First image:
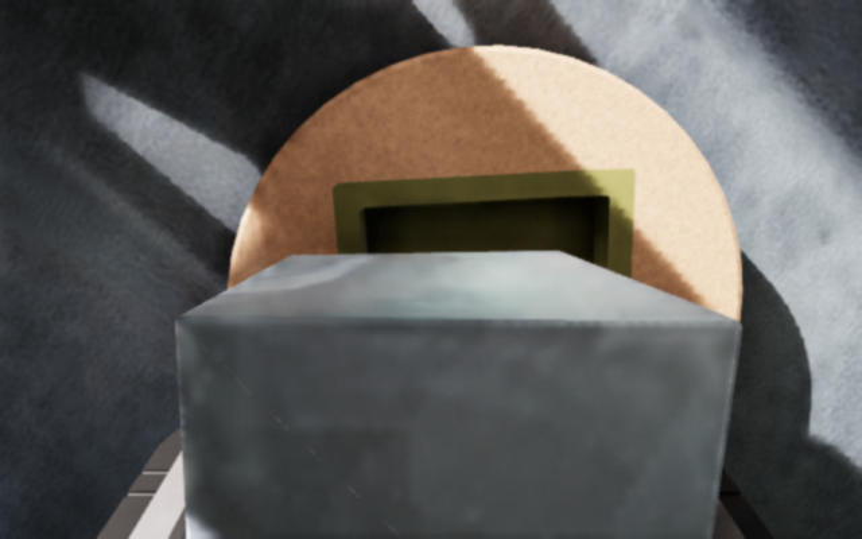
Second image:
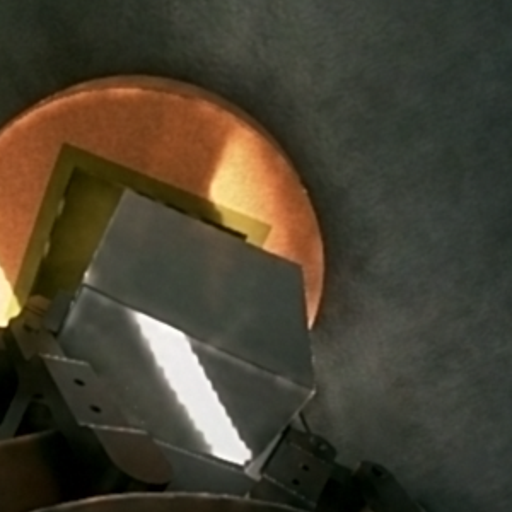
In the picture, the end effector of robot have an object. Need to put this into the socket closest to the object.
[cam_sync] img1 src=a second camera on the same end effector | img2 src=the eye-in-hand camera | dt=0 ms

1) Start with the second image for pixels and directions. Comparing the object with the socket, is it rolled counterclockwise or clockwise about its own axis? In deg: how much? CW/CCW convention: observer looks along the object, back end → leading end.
2° clockwise
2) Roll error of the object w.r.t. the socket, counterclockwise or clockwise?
Clockwise
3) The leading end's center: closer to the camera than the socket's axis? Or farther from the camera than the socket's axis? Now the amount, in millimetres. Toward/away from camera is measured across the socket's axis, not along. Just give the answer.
5.3 mm closer
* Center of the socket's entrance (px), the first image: [487, 322]
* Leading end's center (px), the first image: [427, 380]
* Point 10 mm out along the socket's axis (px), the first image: [492, 333]
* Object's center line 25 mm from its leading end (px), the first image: [428, 428]
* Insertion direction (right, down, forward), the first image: [-0.03, -0.20, 0.98]
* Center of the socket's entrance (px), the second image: [128, 278]
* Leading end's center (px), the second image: [176, 304]
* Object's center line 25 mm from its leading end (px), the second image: [170, 341]
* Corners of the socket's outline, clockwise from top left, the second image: [73, 164], [248, 235], [177, 376], [22, 314]
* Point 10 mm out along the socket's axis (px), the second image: [124, 290]
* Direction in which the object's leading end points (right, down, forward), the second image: [0.10, -0.28, 0.95]
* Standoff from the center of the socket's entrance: 21.1 mm
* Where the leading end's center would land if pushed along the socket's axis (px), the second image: [180, 279]
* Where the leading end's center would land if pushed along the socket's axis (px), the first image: [426, 351]
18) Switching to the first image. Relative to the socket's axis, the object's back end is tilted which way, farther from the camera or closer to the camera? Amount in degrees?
1° closer
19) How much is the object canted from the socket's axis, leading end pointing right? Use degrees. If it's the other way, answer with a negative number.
0
